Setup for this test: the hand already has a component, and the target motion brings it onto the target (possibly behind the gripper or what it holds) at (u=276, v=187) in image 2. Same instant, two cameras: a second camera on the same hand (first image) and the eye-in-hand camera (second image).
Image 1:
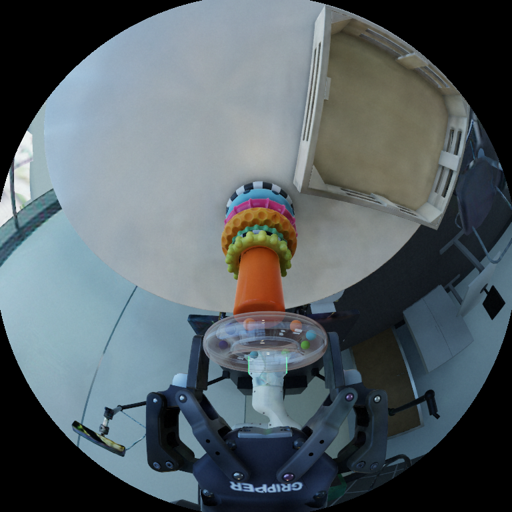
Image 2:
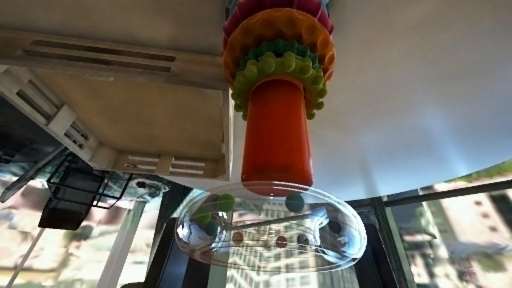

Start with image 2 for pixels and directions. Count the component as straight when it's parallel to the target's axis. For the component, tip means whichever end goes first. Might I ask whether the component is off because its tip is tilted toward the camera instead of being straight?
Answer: No
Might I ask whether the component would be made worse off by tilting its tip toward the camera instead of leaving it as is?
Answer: No
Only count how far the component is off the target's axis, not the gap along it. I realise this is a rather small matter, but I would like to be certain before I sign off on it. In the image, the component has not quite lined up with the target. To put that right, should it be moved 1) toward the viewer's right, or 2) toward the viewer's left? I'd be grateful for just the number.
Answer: 1
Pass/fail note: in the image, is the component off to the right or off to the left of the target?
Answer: Off to the left
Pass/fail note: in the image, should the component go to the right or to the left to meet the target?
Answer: To the right
